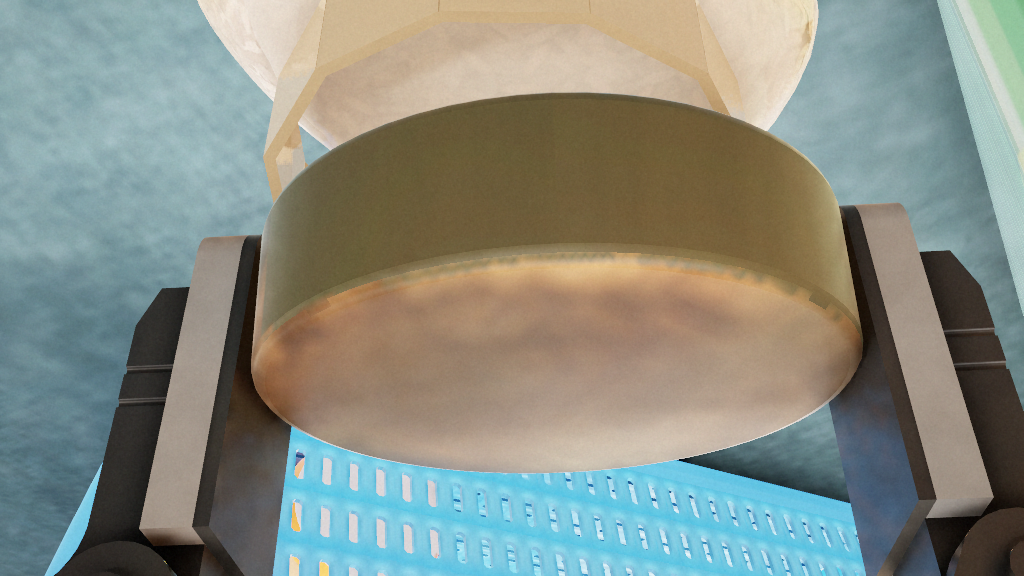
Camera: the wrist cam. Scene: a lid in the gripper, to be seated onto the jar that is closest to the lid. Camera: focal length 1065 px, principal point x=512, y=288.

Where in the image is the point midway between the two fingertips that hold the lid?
x=549, y=270
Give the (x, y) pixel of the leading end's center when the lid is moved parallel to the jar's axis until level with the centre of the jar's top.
x=547, y=202
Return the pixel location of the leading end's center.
x=549, y=253
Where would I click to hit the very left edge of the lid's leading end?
x=270, y=263
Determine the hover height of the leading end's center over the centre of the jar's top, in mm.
8.2
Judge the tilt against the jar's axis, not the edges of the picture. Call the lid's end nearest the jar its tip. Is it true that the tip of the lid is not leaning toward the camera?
No
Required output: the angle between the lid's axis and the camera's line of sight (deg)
63
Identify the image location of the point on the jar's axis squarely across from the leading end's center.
x=509, y=255
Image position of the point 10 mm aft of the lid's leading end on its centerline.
x=552, y=332
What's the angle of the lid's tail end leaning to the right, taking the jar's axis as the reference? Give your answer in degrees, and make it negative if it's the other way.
+1
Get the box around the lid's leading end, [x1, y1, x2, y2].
[264, 85, 836, 358]
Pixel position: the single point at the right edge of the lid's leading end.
x=830, y=244
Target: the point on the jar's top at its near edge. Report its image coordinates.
x=499, y=7
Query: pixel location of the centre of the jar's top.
x=508, y=204
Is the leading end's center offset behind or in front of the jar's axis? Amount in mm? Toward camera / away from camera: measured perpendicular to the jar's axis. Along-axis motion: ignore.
0.2 mm in front
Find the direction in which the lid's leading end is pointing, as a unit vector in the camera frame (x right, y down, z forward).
[-0.03, -0.90, 0.43]
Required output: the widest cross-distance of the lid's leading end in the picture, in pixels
574
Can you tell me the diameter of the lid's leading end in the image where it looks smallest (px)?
271
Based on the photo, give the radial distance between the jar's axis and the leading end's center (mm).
4.7
